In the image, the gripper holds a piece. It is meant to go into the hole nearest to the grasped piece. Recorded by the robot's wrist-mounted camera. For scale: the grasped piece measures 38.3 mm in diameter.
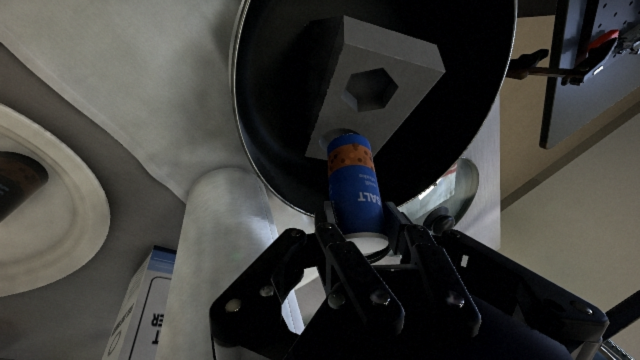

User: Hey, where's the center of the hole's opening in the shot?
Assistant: (340, 142)
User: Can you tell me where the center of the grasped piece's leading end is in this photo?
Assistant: (348, 148)
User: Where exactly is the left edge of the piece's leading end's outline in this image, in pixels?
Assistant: (327, 150)
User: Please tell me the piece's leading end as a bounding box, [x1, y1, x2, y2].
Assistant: [327, 133, 369, 161]
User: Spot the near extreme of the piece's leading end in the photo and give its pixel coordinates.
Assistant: (348, 133)
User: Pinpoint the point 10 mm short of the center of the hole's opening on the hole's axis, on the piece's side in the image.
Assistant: (340, 150)
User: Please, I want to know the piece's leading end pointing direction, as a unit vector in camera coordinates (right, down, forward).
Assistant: [-0.02, -0.83, 0.55]
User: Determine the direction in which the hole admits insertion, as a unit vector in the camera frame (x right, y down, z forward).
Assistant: [0.04, -0.88, 0.47]
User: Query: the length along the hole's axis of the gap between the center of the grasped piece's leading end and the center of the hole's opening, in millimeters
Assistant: 21.6
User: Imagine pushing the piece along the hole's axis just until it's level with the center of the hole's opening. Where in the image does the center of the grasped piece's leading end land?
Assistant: (347, 130)
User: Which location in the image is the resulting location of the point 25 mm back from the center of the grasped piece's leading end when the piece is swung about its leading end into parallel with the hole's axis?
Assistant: (348, 172)
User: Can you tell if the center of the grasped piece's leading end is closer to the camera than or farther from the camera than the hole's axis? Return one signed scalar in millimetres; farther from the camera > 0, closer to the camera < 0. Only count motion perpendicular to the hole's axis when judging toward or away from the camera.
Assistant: -19.4
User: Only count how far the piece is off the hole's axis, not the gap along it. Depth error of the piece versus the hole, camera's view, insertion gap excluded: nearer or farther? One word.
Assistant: nearer
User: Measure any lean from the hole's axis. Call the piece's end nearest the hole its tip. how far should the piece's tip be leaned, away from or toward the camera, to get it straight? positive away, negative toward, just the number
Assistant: -5.0°
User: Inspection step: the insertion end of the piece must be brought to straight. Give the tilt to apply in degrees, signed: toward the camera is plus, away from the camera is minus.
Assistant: 5.0°
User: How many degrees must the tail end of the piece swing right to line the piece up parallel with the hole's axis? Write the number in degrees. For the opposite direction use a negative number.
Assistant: -4.2
